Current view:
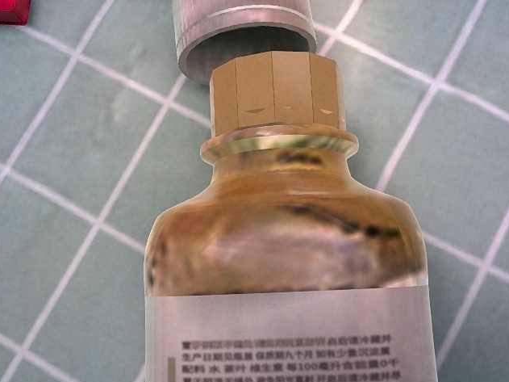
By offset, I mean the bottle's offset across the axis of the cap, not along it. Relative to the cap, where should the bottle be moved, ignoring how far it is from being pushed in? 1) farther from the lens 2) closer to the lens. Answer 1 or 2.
1
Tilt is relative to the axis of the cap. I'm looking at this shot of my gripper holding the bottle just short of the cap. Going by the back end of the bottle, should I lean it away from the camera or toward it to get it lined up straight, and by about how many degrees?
Toward the camera, 3°
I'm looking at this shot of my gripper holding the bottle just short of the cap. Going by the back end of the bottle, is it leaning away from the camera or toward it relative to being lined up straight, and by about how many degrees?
Away from the camera, 3°
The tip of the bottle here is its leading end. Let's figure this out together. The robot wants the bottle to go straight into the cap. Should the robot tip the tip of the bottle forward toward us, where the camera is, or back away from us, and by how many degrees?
Back away from us, 3 degrees.
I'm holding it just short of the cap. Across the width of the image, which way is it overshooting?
To the right.
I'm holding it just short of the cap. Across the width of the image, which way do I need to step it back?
To the left.
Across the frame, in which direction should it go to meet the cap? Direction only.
left
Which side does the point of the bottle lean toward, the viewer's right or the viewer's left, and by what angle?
The viewer's right, 5°
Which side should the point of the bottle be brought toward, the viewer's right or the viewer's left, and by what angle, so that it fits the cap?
The viewer's left, 5°
